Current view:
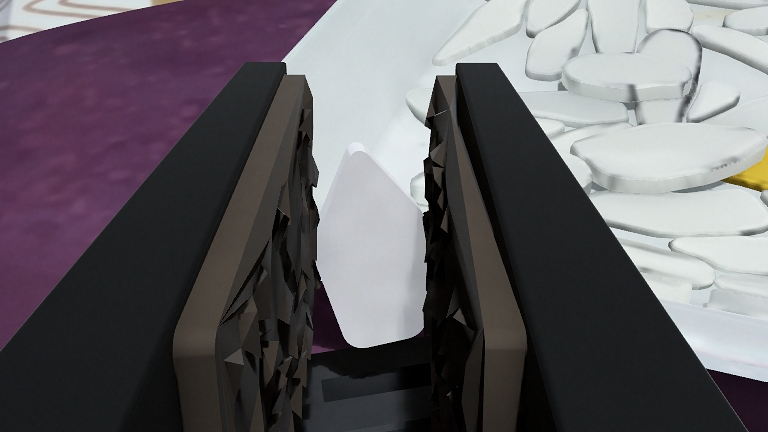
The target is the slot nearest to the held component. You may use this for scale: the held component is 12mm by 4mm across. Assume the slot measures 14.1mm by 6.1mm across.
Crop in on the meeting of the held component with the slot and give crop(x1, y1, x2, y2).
crop(240, 82, 590, 432)
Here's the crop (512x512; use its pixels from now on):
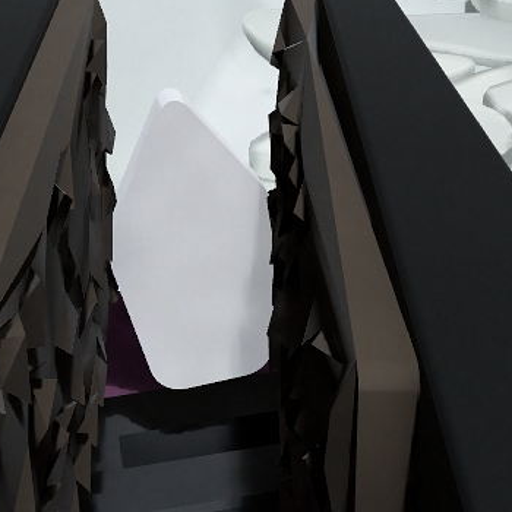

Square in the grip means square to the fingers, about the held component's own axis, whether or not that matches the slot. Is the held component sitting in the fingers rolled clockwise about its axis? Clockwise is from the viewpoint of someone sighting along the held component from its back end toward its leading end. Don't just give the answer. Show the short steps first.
Across its leading end, its midline runs from (153, 381) to (268, 362)
Square in the fingers, that would run from (153, 377) to (268, 365)
So it's rolled about 8° counterclockwise
Answer: No

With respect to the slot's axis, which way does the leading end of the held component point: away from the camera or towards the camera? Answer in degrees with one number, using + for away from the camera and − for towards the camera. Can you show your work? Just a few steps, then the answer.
If it were straight, the held component would be seen about 69° from end-on
It's seen about 63° from end-on
Its back end leans 69 - 63 = 6° towards the camera, so its leading end points away from the camera
Answer: 6

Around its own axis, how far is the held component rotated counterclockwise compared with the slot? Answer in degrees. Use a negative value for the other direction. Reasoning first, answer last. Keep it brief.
Across its leading end, its midline runs from (153, 381) to (268, 362)
Matched to the slot, that would run from (153, 381) to (267, 362)
So it's rolled about 0°
Answer: 0

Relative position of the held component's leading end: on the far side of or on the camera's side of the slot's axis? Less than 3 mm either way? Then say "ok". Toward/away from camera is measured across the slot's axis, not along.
ok

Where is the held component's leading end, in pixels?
(210, 371)

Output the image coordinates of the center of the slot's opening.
(213, 436)

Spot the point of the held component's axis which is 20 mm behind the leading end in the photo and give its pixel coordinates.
(177, 112)

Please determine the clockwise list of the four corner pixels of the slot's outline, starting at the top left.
(118, 435), (298, 407), (313, 438), (121, 469)

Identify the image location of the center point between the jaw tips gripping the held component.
(191, 156)

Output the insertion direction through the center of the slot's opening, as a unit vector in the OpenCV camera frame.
[0.12, 0.97, 0.21]

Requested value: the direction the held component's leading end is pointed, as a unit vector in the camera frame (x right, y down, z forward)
[0.12, 0.94, 0.31]

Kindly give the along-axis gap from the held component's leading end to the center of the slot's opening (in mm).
5.0 mm

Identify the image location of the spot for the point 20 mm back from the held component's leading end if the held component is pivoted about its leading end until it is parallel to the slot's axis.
(177, 106)

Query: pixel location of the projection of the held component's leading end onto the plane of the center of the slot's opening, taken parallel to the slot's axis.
(218, 433)
